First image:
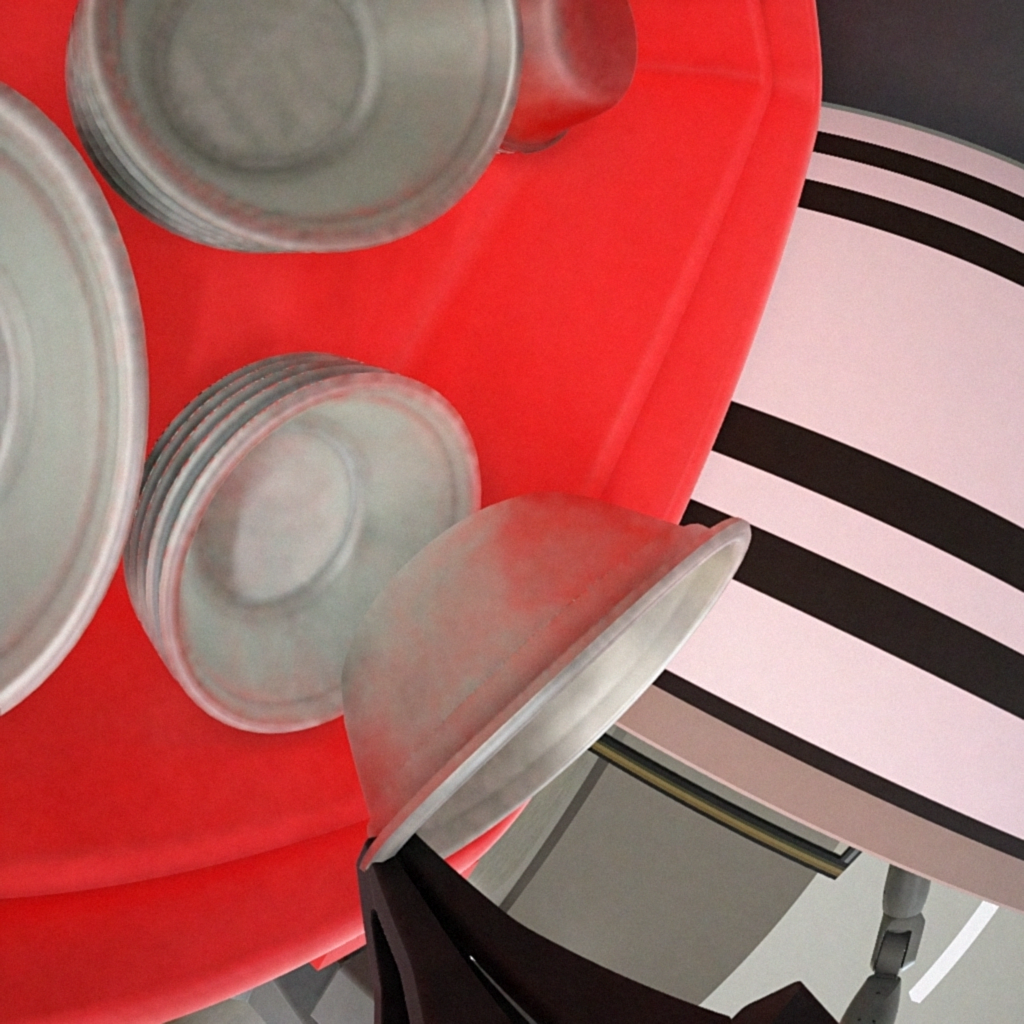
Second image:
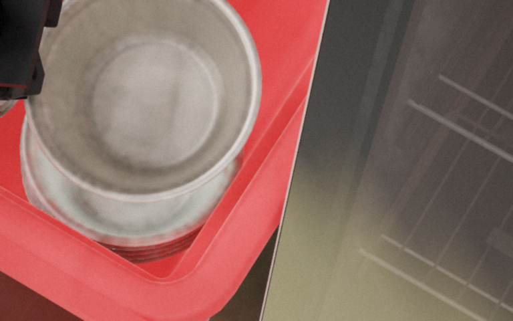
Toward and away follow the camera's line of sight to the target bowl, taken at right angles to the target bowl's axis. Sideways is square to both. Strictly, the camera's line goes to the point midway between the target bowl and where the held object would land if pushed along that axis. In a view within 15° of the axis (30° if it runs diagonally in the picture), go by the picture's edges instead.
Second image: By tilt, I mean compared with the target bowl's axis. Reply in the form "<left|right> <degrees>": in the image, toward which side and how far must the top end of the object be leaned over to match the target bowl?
right 7
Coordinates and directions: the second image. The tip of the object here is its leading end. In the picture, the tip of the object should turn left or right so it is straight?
left
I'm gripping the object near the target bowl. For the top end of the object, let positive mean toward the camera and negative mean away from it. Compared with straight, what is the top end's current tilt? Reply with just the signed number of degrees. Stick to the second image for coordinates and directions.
12
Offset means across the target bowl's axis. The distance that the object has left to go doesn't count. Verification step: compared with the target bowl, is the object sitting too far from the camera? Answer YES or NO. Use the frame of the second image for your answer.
YES
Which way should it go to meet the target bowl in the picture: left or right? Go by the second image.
Left
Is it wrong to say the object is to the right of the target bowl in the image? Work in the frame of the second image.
No
